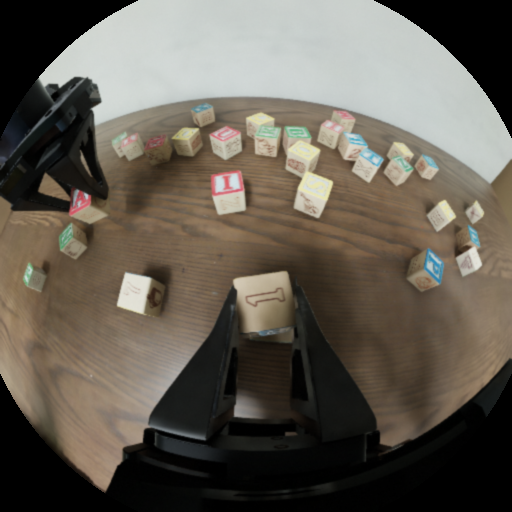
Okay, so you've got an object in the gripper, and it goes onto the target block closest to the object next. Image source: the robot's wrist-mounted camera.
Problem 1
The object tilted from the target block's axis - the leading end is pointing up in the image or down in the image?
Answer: down
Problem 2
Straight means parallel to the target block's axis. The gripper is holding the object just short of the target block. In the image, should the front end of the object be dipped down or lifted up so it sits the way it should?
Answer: up
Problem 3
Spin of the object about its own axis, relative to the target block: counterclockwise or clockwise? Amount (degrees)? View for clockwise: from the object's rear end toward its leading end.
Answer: counterclockwise, 14.6 deg
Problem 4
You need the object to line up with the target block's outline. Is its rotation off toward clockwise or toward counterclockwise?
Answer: It's off toward counterclockwise.
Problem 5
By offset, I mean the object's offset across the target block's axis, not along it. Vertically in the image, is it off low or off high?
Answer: High
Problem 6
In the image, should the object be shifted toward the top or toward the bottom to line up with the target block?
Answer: Toward the bottom
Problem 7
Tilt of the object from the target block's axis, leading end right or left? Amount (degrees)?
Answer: right, 0.2 deg
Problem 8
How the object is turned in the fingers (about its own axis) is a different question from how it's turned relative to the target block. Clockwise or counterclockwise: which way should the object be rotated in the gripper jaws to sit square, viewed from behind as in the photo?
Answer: Clockwise
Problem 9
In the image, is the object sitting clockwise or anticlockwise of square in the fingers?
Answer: anticlockwise
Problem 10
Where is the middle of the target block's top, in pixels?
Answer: [273, 320]
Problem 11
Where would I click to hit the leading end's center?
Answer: [264, 312]
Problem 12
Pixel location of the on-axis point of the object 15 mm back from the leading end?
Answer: [264, 307]
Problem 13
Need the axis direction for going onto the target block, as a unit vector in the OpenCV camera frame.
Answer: [0.01, 0.38, 0.93]
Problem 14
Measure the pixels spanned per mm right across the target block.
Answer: 1.5
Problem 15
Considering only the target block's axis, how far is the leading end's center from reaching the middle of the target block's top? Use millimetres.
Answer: Can't tell exactly when looking along the axis: about 0 to 12 mm. A look from the side would settle it.
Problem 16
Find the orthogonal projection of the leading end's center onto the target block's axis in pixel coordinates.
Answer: [274, 319]
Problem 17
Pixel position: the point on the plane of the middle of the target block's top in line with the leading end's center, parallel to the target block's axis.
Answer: [263, 313]
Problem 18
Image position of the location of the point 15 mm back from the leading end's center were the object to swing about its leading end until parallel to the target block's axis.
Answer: [264, 310]
